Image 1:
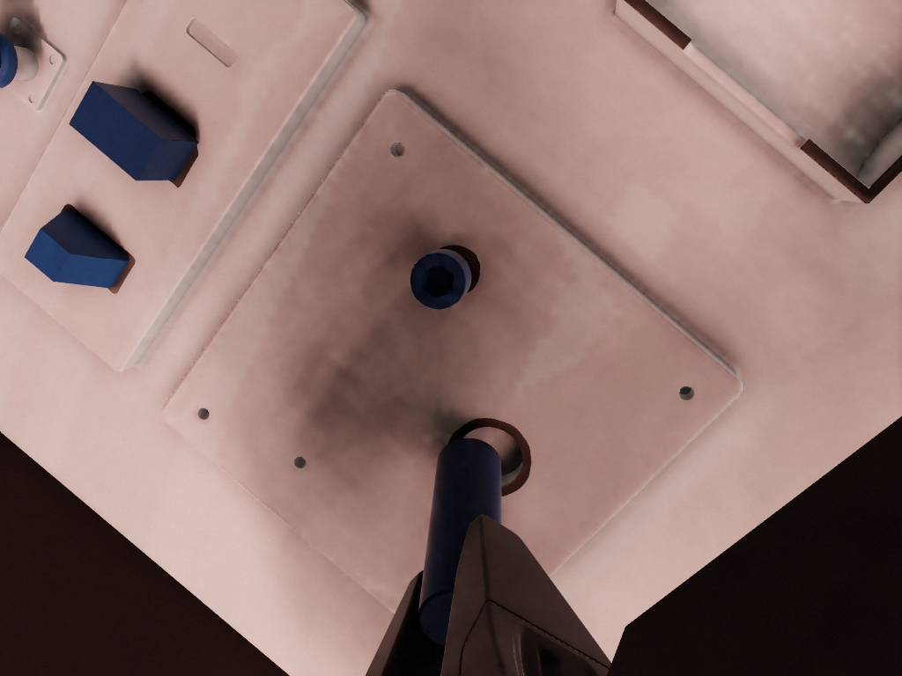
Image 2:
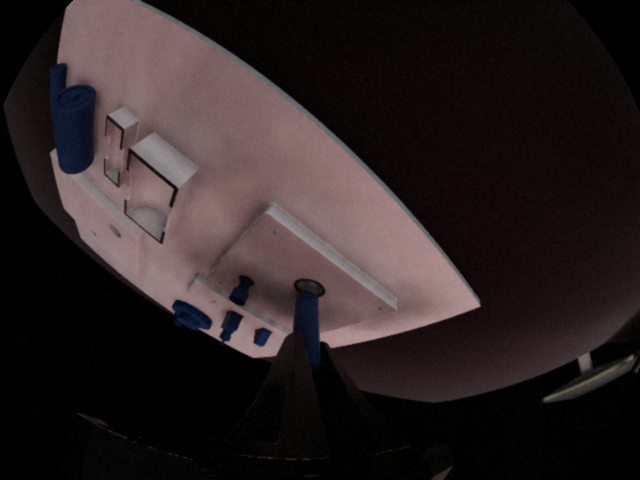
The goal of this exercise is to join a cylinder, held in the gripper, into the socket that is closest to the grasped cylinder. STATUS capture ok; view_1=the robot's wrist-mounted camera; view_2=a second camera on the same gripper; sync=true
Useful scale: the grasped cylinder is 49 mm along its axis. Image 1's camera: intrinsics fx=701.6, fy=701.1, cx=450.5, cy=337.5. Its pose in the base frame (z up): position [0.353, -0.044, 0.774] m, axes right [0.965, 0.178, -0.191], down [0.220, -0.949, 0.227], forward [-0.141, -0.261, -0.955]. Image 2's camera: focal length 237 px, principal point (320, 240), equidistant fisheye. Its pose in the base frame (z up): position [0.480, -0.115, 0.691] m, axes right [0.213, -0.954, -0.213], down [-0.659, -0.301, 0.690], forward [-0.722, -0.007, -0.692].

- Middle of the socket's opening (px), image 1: (489, 458)
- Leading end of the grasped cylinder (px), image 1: (469, 463)
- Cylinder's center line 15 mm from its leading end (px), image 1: (466, 502)
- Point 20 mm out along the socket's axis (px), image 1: (477, 492)
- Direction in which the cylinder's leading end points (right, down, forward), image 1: [0.06, -0.45, 0.89]
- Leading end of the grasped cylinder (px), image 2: (306, 298)
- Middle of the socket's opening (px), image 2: (309, 288)
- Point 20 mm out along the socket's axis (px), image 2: (301, 314)
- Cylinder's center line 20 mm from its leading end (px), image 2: (306, 323)
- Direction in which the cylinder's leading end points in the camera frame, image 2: [-0.03, -0.62, 0.79]
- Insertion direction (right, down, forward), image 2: [0.21, -0.69, 0.69]
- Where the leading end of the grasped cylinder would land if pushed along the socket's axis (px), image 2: (308, 291)
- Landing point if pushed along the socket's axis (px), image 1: (472, 455)
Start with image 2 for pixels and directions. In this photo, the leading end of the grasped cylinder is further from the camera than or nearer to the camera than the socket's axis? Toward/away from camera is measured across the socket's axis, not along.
Further
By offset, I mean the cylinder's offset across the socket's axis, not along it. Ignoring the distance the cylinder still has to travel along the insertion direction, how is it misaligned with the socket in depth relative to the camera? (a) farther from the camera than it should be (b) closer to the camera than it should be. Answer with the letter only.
a
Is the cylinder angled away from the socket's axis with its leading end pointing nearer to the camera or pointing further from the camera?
Further
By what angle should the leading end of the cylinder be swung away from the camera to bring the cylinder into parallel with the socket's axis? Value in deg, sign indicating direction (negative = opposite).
-10
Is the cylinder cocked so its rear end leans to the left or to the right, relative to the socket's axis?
Right
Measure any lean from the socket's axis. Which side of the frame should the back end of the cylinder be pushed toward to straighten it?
Left
